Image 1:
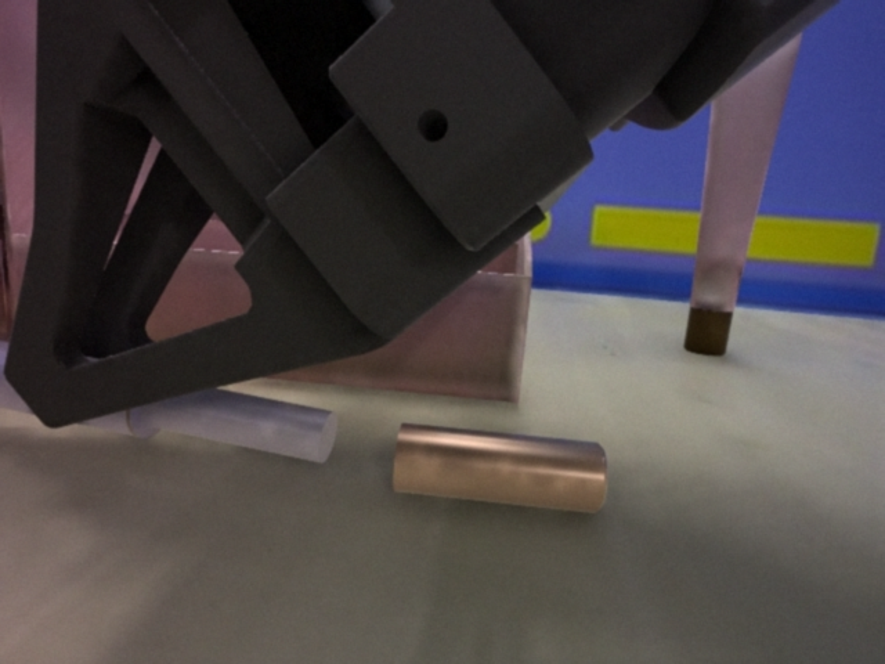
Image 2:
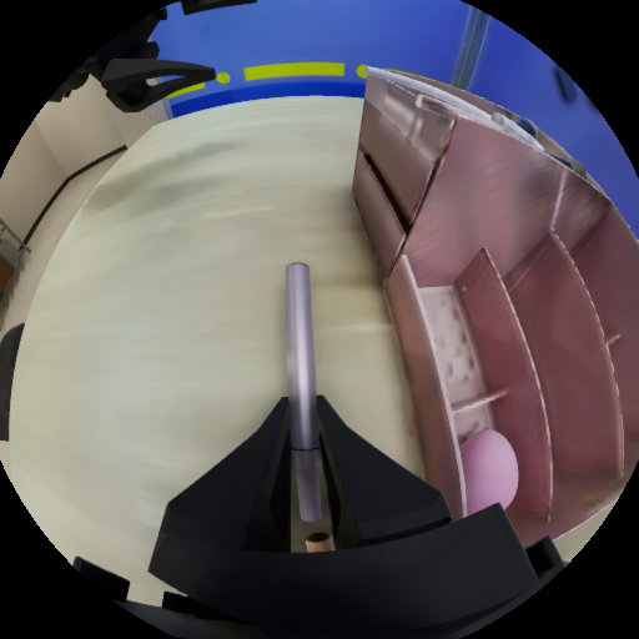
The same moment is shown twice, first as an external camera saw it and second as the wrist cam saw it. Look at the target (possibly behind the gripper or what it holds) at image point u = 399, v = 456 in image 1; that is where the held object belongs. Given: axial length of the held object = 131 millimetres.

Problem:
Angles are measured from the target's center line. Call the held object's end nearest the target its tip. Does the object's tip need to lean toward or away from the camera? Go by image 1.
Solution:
It needs to lean away from the camera.
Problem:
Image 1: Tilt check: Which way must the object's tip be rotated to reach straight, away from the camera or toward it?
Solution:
The tip must be rotated 2.1° away from the camera.
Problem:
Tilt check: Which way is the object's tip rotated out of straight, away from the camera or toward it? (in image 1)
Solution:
The tip is rotated 2.1° toward the camera.
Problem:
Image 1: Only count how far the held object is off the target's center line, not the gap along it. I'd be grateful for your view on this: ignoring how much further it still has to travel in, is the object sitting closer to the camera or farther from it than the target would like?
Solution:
closer
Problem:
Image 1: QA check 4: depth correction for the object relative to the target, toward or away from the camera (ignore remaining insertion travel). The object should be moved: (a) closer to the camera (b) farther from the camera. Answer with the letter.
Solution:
b
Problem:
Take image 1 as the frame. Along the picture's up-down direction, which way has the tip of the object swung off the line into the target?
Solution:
Downward
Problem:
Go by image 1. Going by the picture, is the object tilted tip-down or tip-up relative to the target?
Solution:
tip-down
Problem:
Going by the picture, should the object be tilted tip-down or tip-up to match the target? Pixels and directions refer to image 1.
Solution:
tip-up
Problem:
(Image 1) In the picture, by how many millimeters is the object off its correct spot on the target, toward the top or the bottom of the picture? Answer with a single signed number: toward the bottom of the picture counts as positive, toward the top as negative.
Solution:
-2 mm
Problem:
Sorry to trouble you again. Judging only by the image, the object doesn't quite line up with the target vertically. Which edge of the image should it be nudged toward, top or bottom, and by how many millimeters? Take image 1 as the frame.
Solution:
Bottom, 2 mm
